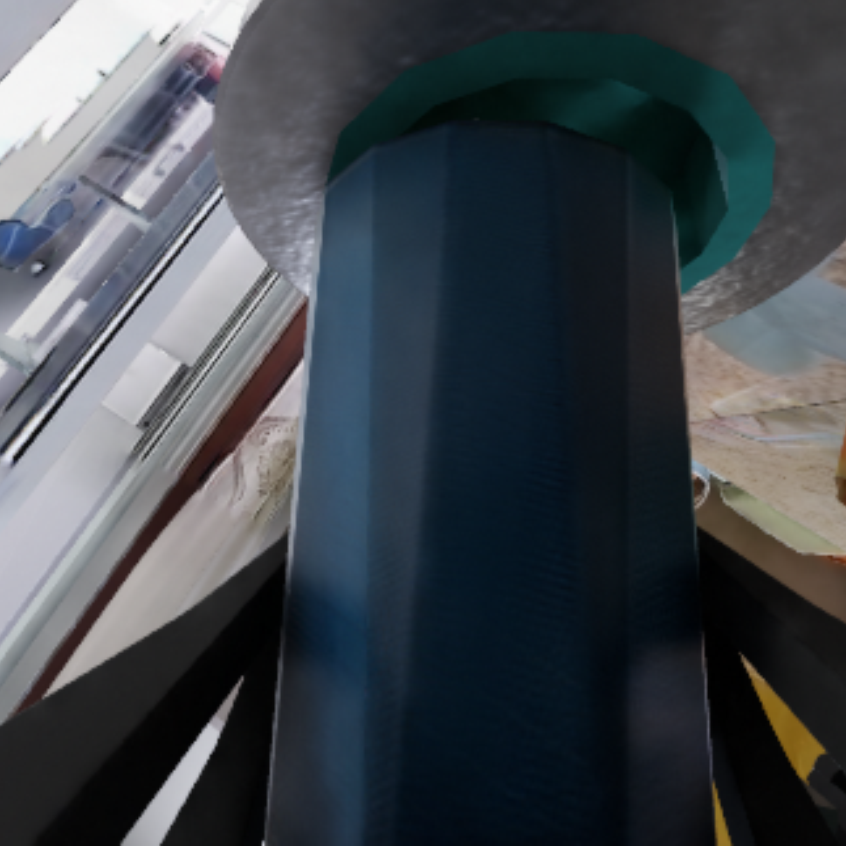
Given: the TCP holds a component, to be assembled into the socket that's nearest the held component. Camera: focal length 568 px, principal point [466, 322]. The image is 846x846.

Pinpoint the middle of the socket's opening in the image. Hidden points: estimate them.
[539, 228]
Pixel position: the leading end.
[493, 245]
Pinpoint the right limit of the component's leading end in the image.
[672, 241]
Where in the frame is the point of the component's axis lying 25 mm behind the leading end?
[492, 347]
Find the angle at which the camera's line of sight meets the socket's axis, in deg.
51 degrees
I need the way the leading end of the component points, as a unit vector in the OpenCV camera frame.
[0.03, -0.90, 0.43]
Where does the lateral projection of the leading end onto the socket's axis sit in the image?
[540, 243]
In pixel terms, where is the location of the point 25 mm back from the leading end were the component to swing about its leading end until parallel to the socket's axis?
[492, 344]
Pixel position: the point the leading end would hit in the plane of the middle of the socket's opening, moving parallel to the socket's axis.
[493, 231]
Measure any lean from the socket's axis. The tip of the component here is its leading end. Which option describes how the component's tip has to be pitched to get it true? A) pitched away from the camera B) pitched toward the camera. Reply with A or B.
A
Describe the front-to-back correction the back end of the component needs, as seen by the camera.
Leaning toward the camera
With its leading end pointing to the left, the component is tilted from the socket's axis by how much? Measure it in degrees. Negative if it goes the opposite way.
0
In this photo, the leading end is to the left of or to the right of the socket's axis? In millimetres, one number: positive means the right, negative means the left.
-10.6
